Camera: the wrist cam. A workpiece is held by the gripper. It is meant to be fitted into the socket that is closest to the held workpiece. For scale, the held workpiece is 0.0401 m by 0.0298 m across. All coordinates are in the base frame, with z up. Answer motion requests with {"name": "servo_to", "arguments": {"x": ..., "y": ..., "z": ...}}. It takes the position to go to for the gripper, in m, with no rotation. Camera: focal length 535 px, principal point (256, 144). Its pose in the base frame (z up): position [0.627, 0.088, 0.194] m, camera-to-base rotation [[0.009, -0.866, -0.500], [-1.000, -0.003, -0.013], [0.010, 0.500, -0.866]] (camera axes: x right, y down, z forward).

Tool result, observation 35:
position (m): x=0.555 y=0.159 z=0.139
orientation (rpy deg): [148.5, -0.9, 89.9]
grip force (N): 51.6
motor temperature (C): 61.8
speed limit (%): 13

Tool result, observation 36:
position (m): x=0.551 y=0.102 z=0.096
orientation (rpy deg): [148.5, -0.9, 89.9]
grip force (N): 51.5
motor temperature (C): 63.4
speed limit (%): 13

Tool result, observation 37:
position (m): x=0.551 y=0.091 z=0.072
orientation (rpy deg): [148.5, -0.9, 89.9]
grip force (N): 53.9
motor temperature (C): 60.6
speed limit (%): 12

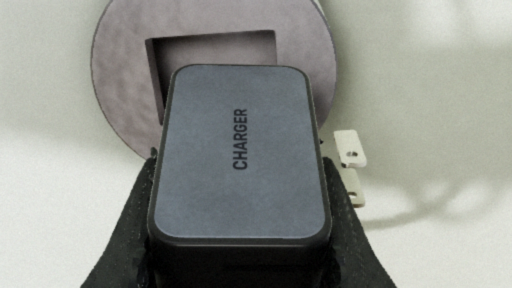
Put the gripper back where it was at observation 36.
{"name": "servo_to", "arguments": {"x": 0.551, "y": 0.102, "z": 0.096}}
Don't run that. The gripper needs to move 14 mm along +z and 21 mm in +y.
{"name": "servo_to", "arguments": {"x": 0.551, "y": 0.112, "z": 0.086}}
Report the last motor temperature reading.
60.6 C
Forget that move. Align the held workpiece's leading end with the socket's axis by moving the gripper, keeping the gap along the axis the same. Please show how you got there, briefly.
Now at x=0.551 y=0.091 z=0.072
Move by x=0.000 y=0.009 z=0.000
x: 0.551 + 0.000 = 0.551
y: 0.091 + 0.009 = 0.100
z: 0.072 + 0.000 = 0.072
=> {"name": "servo_to", "arguments": {"x": 0.551, "y": 0.100, "z": 0.072}}
